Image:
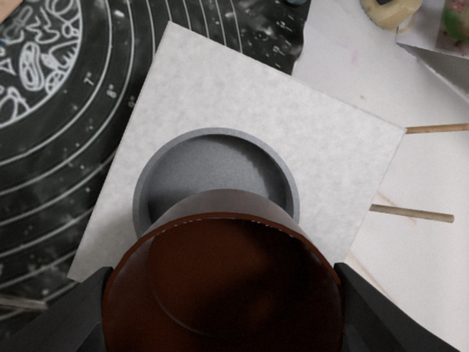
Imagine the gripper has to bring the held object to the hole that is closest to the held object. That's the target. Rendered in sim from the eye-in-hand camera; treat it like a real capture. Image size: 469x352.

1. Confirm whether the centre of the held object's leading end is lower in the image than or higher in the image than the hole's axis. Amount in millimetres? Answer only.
Lower, 13.6 mm
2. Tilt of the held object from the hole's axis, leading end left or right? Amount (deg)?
Right, 1°
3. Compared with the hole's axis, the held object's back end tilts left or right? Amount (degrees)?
Left, 1°
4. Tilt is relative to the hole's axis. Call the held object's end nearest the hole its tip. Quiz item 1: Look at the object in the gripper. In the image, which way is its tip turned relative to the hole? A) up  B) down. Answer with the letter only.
A
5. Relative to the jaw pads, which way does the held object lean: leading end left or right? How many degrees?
0°
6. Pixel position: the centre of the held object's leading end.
[226, 265]
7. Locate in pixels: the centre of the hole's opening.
[216, 211]
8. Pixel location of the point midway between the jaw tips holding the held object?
[224, 280]
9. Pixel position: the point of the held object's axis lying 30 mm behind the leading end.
[224, 322]
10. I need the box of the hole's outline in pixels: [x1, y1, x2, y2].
[139, 134, 293, 285]
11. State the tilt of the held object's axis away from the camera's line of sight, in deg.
29°
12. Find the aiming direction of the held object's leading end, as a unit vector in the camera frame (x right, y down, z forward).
[0.00, -0.27, 0.96]
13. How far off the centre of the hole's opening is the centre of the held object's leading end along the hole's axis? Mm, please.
Unclear from nearly end-on: probably 18 to 34 mm. A look from the side would help.
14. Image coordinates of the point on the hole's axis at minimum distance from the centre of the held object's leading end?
[215, 226]
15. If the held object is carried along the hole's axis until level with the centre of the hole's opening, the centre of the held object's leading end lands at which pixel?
[226, 244]
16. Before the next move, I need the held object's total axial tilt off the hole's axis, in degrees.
9°
